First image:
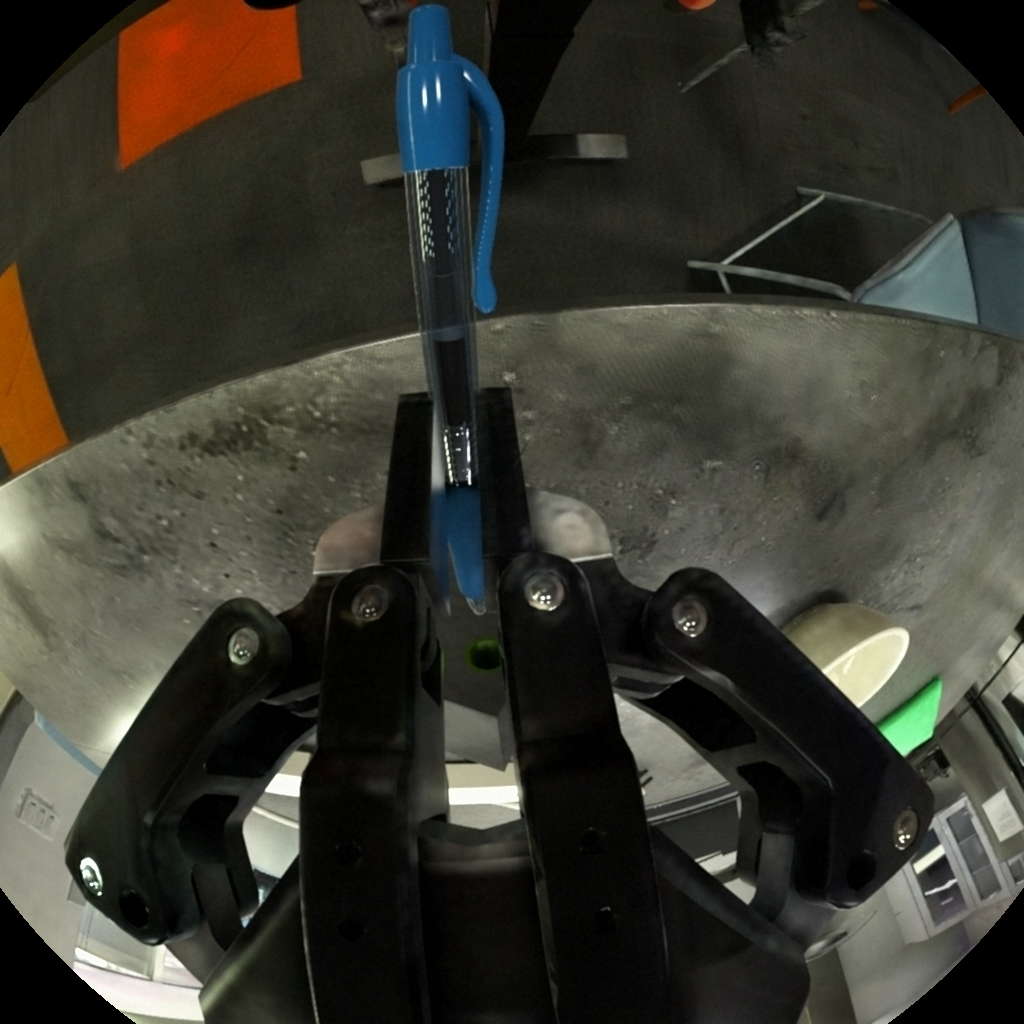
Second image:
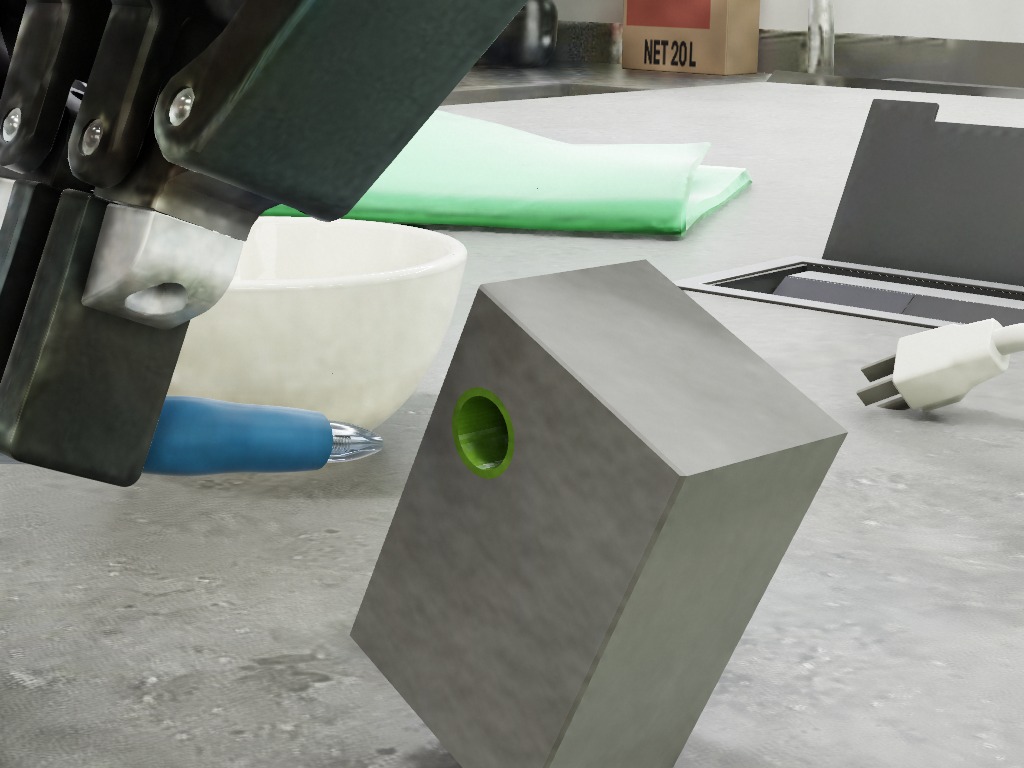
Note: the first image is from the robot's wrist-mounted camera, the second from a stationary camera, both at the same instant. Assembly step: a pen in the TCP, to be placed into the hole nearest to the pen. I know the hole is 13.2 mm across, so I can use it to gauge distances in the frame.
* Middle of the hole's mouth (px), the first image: x=487, y=654
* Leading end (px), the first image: x=480, y=611
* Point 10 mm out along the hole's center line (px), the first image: x=485, y=635
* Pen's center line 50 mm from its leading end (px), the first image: x=464, y=484
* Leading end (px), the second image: x=377, y=442
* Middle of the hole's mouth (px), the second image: x=482, y=433
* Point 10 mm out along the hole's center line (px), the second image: x=439, y=442
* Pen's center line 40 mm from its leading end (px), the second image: x=174, y=435
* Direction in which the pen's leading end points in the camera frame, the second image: [0.72, 0.05, 0.70]
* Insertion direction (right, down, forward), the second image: [0.73, -0.15, 0.67]
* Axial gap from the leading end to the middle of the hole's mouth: 24.1 mm
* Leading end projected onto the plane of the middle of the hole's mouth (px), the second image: x=485, y=419
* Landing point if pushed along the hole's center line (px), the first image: x=486, y=660
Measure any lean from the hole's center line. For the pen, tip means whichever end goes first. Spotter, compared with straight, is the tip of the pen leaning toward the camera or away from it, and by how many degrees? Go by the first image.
Away from the camera, 11°
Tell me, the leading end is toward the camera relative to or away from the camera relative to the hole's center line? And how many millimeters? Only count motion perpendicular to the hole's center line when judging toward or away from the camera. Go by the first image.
Toward, 2.6 mm
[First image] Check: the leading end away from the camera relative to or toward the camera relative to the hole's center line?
Toward
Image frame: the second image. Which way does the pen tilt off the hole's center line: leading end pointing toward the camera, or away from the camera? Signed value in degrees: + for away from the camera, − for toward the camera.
3
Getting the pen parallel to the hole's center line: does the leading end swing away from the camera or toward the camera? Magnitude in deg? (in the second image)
Toward, 3°
